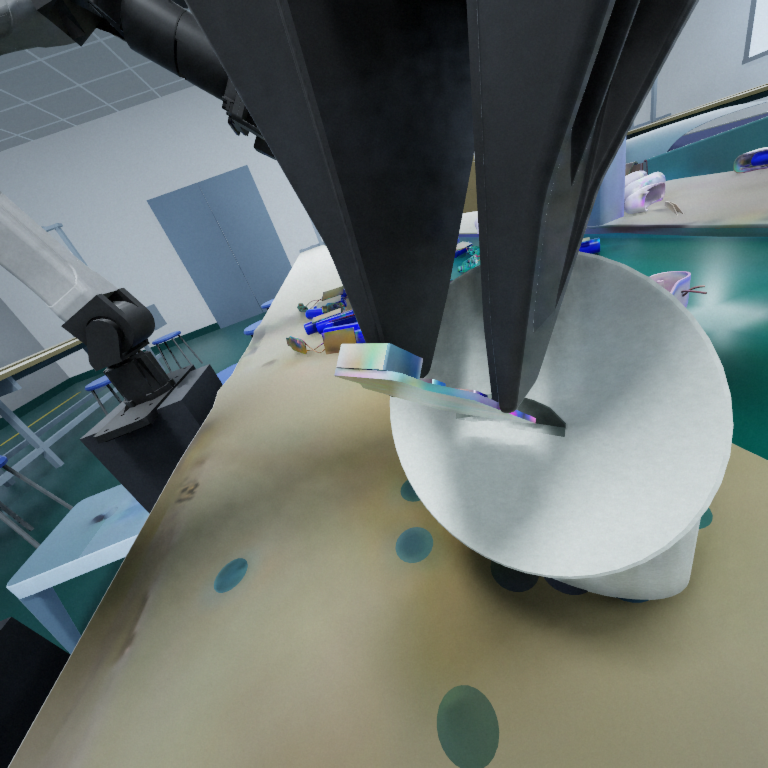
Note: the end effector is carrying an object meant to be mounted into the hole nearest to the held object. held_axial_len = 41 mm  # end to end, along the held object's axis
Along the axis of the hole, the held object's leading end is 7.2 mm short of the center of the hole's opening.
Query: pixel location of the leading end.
(490, 413)
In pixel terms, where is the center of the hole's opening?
(505, 410)
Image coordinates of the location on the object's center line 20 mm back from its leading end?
(442, 397)
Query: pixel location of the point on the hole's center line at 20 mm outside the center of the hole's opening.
(461, 417)
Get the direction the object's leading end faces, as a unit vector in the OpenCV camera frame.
[0.64, 0.20, 0.74]
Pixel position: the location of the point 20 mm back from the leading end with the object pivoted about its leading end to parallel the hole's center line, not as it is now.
(438, 421)
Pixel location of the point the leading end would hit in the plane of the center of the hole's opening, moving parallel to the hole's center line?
(503, 411)
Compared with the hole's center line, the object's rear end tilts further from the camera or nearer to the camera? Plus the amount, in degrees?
nearer, 3.8°
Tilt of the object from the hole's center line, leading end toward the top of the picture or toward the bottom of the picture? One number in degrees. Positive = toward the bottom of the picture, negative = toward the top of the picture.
11.1
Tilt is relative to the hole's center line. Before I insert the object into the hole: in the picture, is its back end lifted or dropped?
Lifted
